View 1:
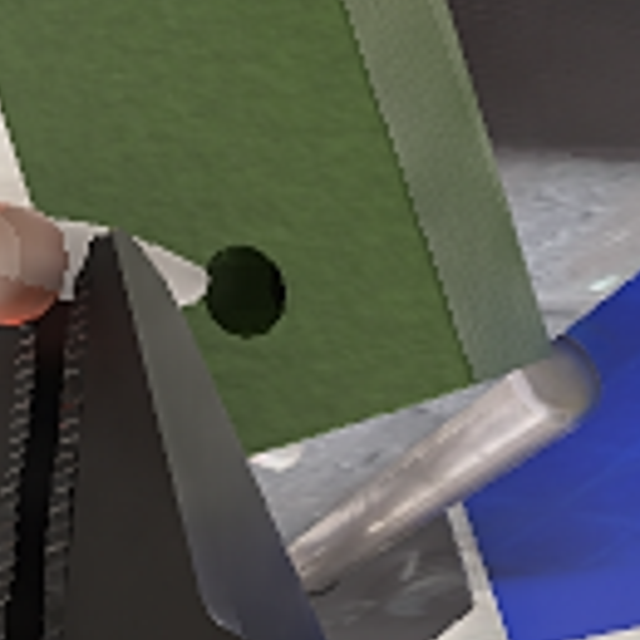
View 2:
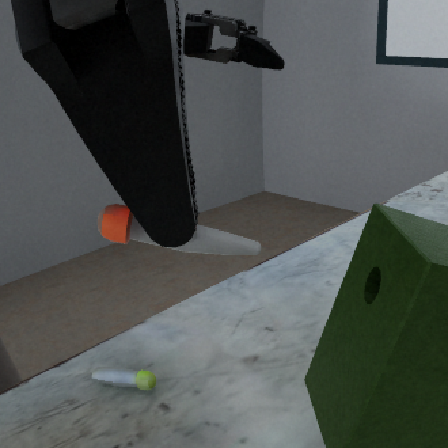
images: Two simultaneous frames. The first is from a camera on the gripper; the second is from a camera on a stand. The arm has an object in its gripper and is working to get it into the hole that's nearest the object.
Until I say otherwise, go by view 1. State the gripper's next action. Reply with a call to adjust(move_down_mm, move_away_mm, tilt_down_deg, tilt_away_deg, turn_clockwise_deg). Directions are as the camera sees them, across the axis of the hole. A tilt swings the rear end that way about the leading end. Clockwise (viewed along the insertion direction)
adjust(0.6, 3.2, 6, -2, 0)
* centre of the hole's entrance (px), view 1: [243, 291]
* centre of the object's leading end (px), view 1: [188, 287]
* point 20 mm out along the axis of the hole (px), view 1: [143, 300]
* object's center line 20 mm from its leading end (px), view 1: [40, 260]
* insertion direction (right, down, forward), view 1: [0.40, -0.03, 0.91]
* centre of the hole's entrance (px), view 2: [372, 285]
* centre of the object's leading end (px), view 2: [259, 248]
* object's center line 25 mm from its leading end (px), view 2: [113, 223]
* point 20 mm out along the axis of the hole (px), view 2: [262, 258]
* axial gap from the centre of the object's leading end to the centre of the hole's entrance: 2.0 cm
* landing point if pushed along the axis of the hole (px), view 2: [367, 276]
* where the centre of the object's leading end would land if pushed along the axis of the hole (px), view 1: [284, 279]

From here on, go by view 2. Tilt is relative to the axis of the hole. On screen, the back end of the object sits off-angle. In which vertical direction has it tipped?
Down
